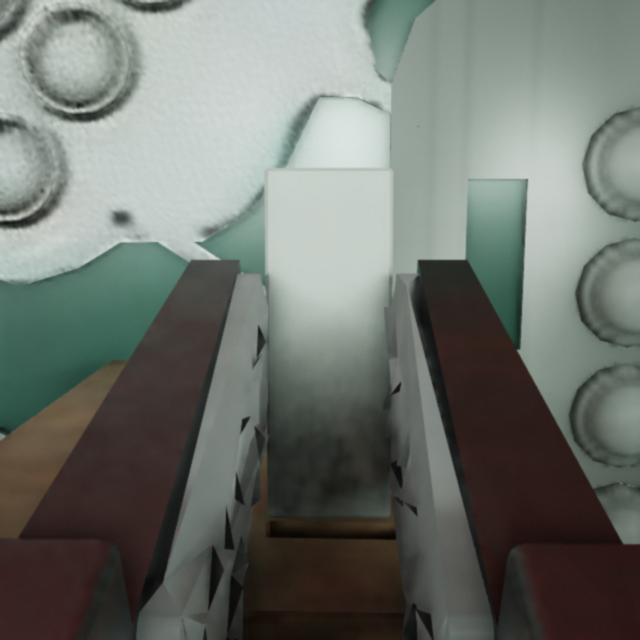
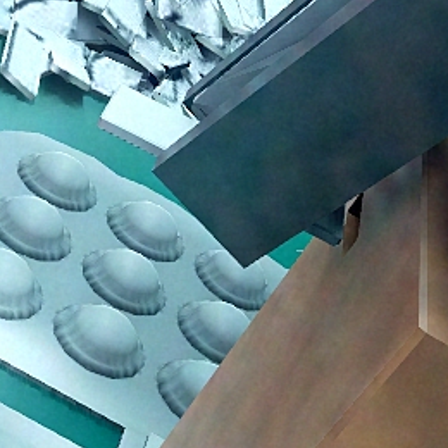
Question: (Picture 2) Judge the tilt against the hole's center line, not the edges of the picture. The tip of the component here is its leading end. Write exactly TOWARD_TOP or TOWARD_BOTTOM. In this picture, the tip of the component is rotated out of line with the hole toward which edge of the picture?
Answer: TOWARD_TOP
